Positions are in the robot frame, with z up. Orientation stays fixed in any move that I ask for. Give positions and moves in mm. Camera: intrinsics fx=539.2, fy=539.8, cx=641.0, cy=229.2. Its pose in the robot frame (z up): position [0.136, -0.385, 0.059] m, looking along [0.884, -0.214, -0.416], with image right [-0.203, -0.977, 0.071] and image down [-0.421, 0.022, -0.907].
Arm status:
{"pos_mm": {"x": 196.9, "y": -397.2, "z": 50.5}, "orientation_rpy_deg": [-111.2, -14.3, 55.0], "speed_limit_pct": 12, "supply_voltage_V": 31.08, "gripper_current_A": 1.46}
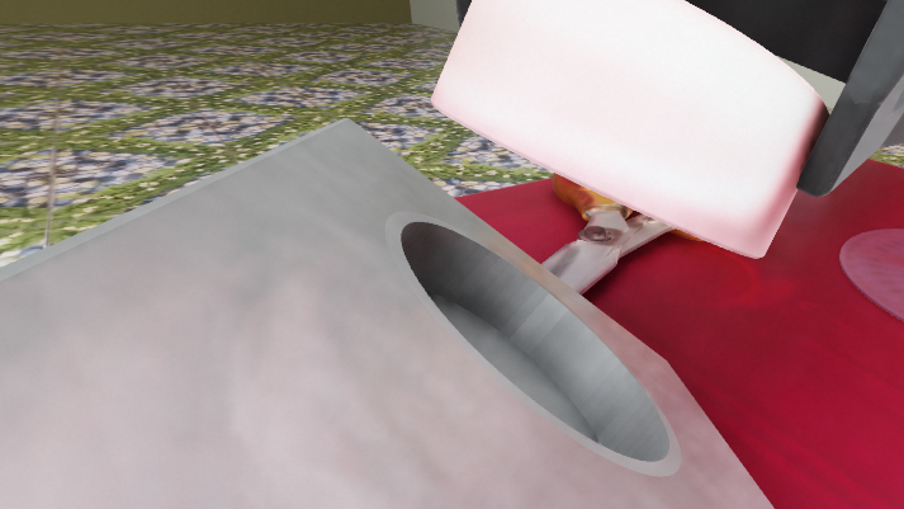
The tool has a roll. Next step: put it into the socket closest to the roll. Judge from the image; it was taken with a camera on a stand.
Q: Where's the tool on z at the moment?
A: 50.5 mm
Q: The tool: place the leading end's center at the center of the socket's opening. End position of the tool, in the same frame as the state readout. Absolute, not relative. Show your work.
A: Now at {"x": 196.9, "y": -397.2, "z": 50.5}
Move by {"x": -1.6, "y": 7.4, "z": -21.5}
x: 196.9 - 1.6 = 195.3
y: -397.2 + 7.4 = -389.8
z: 50.5 - 21.5 = 29.0
Final answer: {"x": 195.3, "y": -389.8, "z": 29.0}
